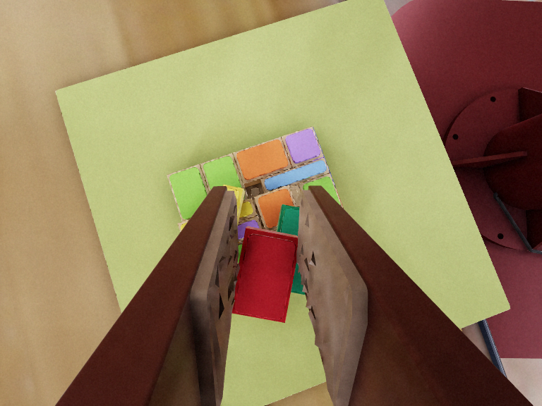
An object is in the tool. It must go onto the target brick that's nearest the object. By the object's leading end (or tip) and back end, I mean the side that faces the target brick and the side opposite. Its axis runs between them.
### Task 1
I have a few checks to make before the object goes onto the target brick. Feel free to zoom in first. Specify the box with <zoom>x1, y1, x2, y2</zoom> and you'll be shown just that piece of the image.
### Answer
<zoom>170, 130, 350, 310</zoom>
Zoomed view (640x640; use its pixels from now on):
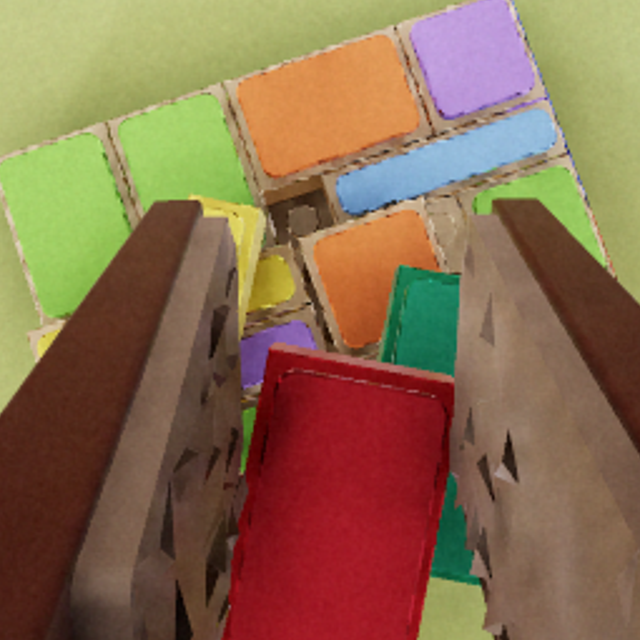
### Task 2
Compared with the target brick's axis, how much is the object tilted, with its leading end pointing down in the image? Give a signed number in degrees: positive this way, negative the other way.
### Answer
-3
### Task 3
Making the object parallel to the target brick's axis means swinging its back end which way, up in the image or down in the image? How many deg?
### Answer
3° up
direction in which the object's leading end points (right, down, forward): [-0.04, 0.03, 1.00]
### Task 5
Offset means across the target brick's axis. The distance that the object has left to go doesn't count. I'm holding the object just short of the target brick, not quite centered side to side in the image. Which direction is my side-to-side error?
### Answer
Leftward.
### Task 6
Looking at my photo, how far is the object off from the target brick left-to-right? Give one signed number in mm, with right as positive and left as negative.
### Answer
-11.5 mm
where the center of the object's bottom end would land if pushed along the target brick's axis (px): [336, 468]
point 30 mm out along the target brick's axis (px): [498, 465]
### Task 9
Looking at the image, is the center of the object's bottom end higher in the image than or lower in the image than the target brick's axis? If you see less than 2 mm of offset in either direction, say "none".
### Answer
lower
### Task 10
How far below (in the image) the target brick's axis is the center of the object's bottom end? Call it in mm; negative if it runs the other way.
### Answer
+4.4
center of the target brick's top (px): [447, 425]
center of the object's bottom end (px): [337, 490]
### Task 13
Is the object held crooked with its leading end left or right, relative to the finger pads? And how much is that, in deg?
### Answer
1° right
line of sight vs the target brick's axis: 9°
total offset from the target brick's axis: 12.3 mm
